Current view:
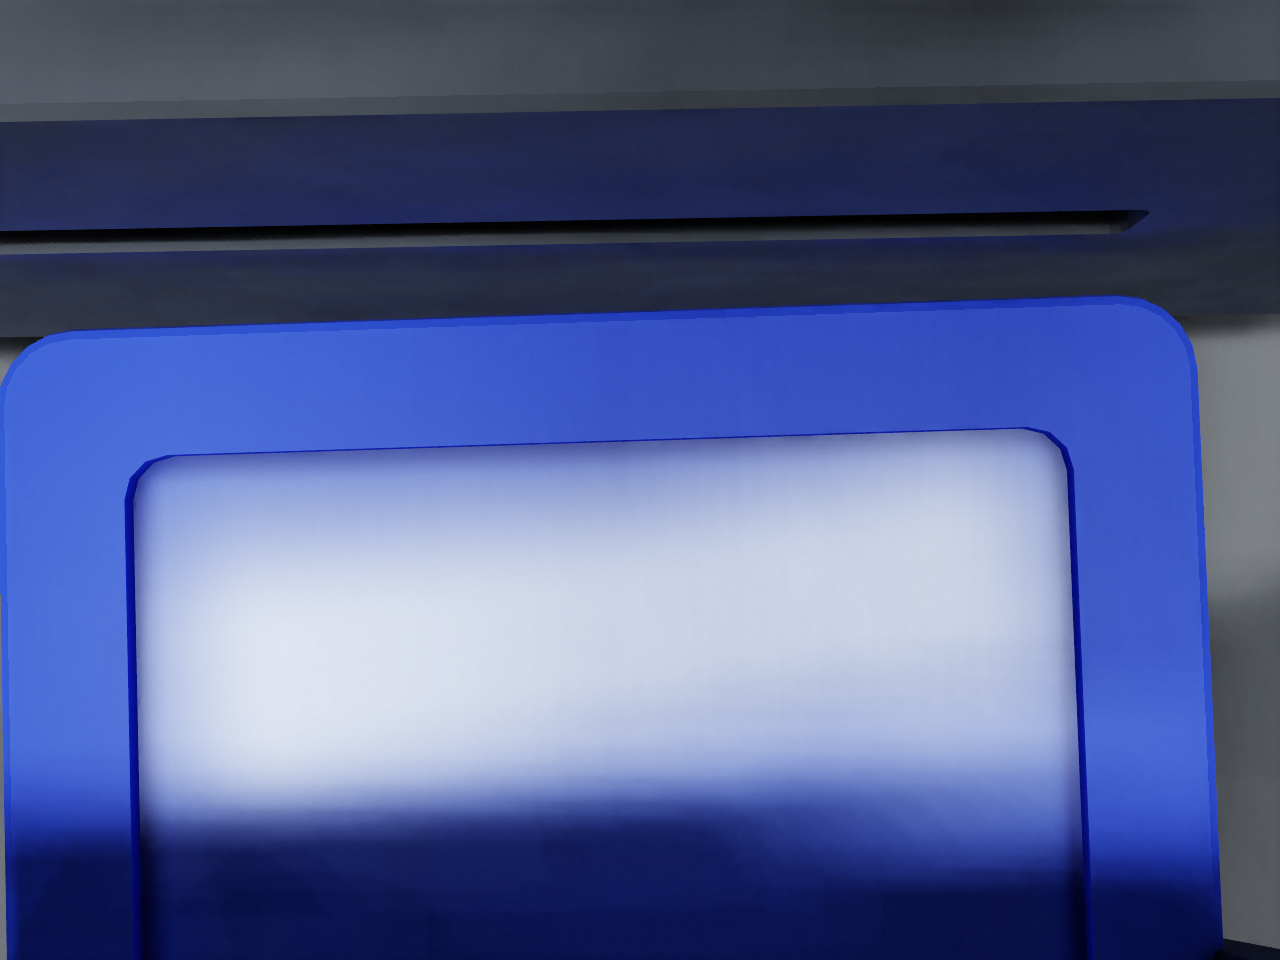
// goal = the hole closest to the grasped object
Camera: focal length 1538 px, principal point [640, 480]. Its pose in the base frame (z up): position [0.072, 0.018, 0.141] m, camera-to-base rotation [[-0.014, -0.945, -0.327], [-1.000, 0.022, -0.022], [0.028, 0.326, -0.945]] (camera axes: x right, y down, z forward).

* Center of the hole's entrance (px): [491, 234]
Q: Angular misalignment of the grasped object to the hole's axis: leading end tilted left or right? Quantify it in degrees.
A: 0.9° left
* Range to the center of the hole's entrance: 8.5 cm
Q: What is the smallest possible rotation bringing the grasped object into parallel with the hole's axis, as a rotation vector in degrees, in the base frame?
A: [0, 2, -1]
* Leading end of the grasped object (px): [593, 315]
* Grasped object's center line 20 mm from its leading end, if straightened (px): [599, 659]
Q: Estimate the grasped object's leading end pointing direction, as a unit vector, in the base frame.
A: [0.93, 0.01, -0.36]
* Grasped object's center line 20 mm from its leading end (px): [604, 658]
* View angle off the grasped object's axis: 81.7°
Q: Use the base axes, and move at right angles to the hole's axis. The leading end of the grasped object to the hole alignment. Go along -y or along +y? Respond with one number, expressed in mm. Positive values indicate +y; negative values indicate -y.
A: 5.4
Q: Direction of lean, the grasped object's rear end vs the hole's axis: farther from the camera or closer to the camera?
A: Farther
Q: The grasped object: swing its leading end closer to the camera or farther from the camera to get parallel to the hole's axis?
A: Farther
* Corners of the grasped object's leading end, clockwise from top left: [11, 329], [1177, 289], [1152, 301], [42, 339]
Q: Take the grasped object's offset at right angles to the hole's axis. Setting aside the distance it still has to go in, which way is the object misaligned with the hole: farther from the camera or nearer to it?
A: Farther
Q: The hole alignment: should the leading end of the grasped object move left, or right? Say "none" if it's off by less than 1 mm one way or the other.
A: Left
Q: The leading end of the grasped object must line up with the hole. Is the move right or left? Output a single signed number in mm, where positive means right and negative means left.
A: -5.7
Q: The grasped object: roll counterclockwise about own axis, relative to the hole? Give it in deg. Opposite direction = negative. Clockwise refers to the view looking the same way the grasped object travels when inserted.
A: 0.5
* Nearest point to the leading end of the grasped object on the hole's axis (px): [492, 294]
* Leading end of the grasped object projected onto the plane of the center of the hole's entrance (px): [592, 258]
